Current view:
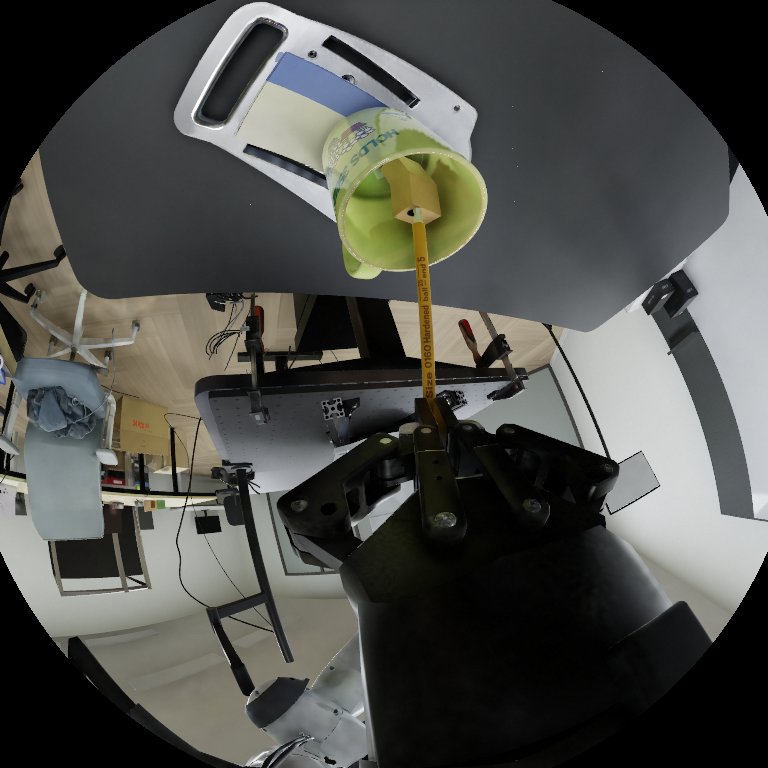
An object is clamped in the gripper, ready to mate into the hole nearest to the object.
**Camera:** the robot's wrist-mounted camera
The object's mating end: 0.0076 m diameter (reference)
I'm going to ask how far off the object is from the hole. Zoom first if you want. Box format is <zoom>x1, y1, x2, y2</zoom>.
<zoom>370, 150, 470, 250</zoom>
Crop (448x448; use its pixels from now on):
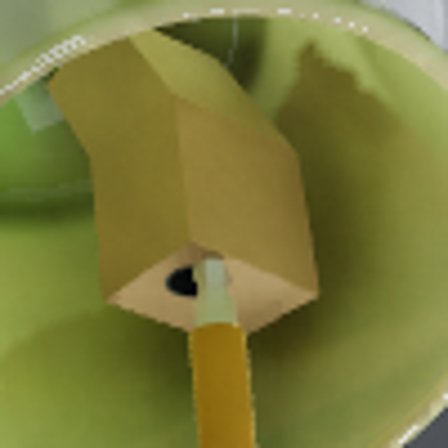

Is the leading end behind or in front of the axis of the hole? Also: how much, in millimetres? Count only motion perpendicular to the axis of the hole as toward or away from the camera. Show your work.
Leading end at (210, 263), hole at (197, 281)
Gap along the axis ≈ 1.9 mm
Pushed straight in, it lands at (208, 252)
Its miss has a component of 28.4 px toward the viewer
Scale that way ≈ 3.66 px/mm
Offset = 28.4 / 3.66 = 7.8 mm
Final answer: In front, 7.8 mm

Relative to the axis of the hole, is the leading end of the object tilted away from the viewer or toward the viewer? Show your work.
Leading end at (210, 263)
20 mm back along its center line: (222, 389)
If it were straight, that would be at (223, 383)
The difference has a component of 6.6 px away from the viewer
At about 3.36 px/mm, that's 6.6 / 3.36 = 2.0 mm
Its rear end leans asin(2.0 / 20) = 6° that way, so its leading end points toward the viewer
Final answer: Toward

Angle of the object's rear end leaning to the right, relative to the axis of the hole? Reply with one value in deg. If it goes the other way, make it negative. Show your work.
Leading end at (210, 263)
20 mm back along its center line: (222, 389)
If it were straight, that would be at (223, 383)
The difference has a component of 1.0 px to the left
At about 7.48 px/mm, that's 1.0 / 7.48 = 0.1 mm
Its rear end leans asin(0.1 / 20) = 0° that way
Final answer: 0
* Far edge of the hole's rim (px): (199, 296)
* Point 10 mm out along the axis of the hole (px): (203, 338)
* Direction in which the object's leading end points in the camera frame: [-0.06, -0.99, -0.12]
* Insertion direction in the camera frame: [-0.05, -1.00, -0.02]
